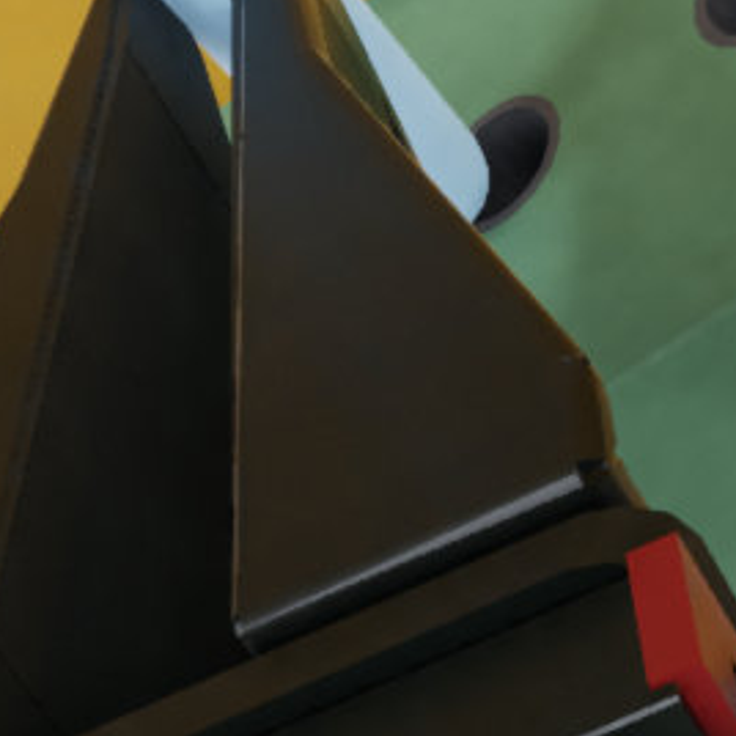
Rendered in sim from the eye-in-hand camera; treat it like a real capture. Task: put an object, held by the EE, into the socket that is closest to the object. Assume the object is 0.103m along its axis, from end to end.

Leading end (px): (436, 195)
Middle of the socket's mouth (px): (496, 164)
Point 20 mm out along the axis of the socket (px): (369, 62)
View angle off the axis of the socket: 55°
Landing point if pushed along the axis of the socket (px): (471, 222)
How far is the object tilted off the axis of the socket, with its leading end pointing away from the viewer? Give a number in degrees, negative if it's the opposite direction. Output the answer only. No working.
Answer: 21
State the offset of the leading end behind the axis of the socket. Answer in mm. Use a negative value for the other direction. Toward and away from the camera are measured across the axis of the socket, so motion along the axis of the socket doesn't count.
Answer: -2.6
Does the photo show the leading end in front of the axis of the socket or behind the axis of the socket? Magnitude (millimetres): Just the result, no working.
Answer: In front, 2.6 mm
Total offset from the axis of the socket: 6.8 mm
